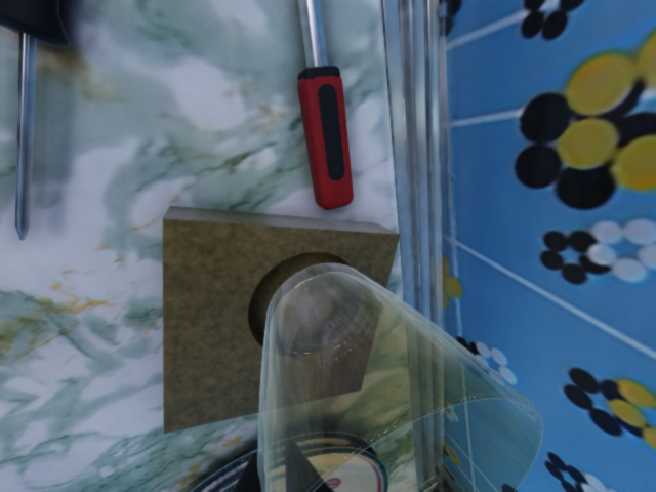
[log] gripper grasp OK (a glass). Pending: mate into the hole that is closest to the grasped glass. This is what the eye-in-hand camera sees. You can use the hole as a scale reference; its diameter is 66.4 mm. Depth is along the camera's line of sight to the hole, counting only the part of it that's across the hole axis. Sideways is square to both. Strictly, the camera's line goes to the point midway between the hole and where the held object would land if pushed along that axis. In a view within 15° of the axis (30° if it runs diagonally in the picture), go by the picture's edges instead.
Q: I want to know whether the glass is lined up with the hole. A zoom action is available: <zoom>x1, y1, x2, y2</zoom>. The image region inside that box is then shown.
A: <zoom>120, 142, 470, 492</zoom>
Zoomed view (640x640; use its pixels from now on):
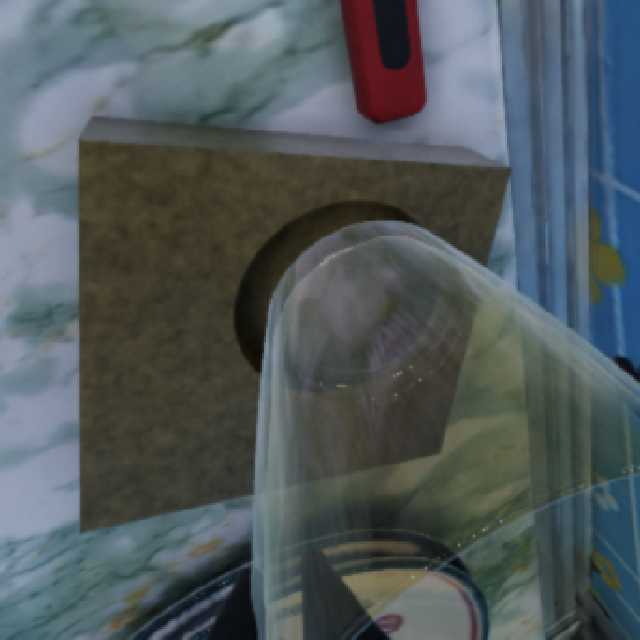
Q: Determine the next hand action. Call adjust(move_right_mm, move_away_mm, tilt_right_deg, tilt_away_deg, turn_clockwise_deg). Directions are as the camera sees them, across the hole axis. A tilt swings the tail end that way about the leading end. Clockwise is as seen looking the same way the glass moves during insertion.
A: adjust(-4.9, -4.0, 6, 1, 0)
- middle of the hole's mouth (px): (344, 301)
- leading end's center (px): (368, 308)
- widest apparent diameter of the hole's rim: 220 px
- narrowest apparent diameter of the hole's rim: 174 px
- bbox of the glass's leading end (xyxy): [268, 218, 458, 386]
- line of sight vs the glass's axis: 39°
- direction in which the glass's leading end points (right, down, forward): [-0.30, -0.37, 0.88]
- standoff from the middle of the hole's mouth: 4.2 mm
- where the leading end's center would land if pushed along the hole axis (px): (363, 301)
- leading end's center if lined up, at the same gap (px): (349, 308)
